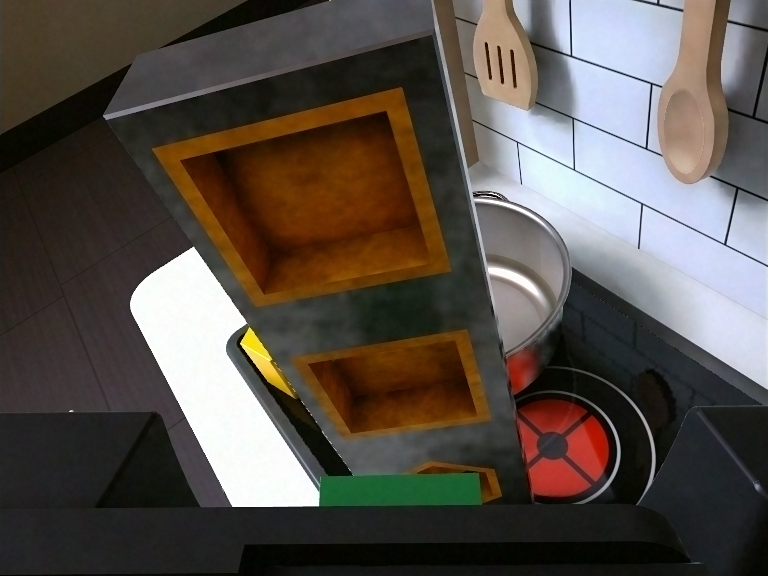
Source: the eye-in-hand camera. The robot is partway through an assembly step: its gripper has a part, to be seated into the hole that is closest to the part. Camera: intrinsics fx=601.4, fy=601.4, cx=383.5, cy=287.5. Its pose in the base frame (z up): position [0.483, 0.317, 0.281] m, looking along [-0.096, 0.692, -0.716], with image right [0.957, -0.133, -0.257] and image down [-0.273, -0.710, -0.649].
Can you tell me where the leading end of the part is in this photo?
(400, 496)
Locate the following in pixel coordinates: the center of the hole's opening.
(397, 391)
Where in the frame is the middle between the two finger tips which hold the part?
(396, 522)
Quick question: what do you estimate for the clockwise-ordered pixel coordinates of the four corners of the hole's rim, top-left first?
(307, 363), (455, 340), (477, 416), (351, 433)
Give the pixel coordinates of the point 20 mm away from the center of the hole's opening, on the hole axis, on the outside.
(399, 457)
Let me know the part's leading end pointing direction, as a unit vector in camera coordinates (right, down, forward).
[-0.01, -0.82, 0.57]
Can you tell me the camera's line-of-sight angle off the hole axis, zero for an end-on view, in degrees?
58°
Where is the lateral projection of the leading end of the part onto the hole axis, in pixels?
(399, 481)
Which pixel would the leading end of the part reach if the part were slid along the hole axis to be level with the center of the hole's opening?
(399, 408)
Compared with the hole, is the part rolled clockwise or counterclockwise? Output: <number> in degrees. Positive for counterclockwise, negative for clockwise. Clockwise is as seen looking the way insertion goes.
-12
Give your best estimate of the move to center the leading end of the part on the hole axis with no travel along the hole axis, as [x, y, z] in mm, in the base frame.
[1.8, -0.3, 9.1]
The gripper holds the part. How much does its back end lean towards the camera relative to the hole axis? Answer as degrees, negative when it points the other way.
-7
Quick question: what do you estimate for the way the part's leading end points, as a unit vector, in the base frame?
[0.16, 0.98, 0.13]
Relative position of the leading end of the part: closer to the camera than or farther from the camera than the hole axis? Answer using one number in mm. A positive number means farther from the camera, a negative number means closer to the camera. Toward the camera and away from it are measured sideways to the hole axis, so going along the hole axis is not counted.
9
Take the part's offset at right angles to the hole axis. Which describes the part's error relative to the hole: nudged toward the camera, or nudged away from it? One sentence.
It's nudged away from the camera.
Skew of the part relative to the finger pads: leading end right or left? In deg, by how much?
Unclear from this view: somewhere between 20° left and 9° right. I'd look again from closer, or from another side.
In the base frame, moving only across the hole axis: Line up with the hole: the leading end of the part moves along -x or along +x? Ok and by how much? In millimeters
+x, 2 mm
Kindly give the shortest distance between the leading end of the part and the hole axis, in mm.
9 mm
